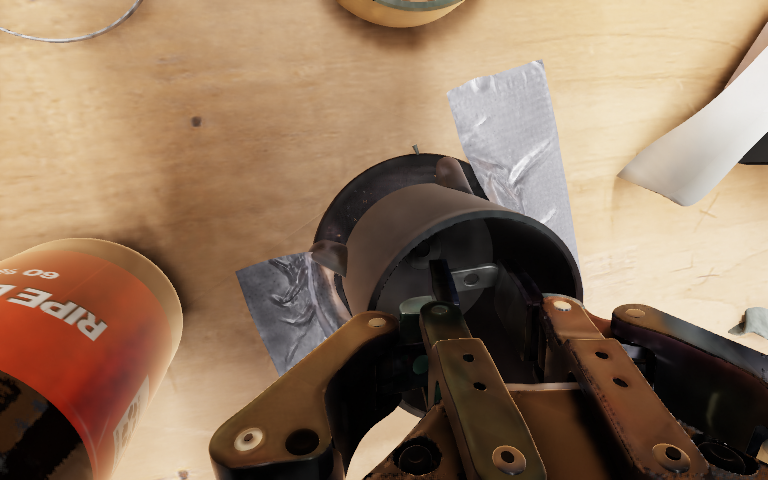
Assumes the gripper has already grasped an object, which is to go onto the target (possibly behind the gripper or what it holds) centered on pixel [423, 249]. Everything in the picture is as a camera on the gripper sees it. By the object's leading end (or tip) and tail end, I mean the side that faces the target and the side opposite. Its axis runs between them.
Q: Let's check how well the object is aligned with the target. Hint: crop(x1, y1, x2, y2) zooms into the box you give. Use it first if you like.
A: crop(380, 200, 520, 340)
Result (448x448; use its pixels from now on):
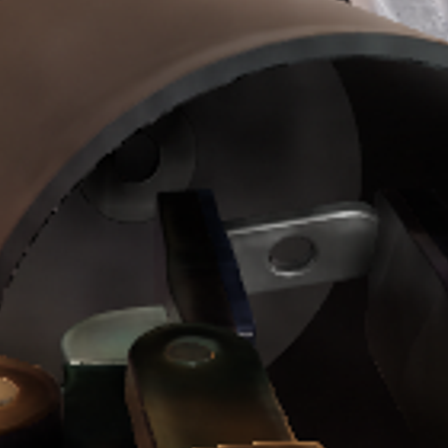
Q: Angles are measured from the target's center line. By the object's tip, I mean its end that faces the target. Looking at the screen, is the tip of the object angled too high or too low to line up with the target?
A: Too high
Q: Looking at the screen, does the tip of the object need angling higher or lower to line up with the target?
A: Lower
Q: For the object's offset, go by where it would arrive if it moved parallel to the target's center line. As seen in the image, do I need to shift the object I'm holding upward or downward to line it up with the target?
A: upward
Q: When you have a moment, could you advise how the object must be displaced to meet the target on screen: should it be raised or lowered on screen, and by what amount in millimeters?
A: Raised, 2.0 mm
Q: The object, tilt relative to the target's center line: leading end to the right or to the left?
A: Right
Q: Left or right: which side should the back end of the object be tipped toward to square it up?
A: Right
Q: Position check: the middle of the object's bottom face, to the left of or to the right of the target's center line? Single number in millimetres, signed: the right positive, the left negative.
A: 9.1
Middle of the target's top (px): (138, 159)
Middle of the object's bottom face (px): (287, 242)
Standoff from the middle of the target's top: 33.8 mm
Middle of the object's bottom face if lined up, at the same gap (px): (219, 232)
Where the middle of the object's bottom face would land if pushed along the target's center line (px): (197, 169)
